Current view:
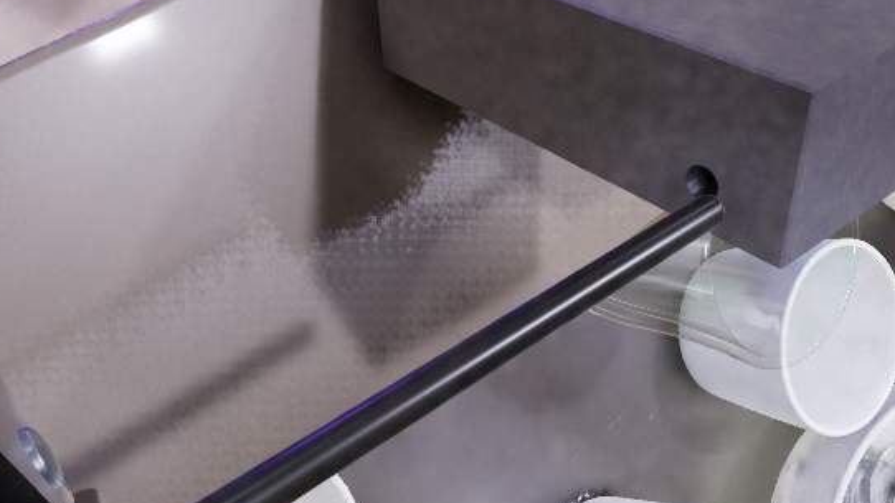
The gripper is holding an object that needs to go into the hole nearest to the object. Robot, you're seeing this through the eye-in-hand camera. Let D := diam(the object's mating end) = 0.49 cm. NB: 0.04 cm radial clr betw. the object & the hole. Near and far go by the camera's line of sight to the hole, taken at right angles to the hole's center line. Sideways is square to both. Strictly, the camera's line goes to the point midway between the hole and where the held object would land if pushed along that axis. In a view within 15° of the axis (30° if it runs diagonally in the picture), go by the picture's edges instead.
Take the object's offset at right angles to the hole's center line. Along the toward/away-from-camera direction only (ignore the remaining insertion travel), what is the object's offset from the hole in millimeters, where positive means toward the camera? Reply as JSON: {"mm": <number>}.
{"mm": 8.1}
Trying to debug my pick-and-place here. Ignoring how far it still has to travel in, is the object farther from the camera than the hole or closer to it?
Closer
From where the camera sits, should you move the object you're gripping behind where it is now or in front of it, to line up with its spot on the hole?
Behind
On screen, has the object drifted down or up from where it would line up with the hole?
Down
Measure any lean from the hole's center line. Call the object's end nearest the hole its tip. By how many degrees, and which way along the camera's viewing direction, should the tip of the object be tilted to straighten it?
8.1° away from the camera
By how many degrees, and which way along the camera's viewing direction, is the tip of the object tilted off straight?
8.1° toward the camera
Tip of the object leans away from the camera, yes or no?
No
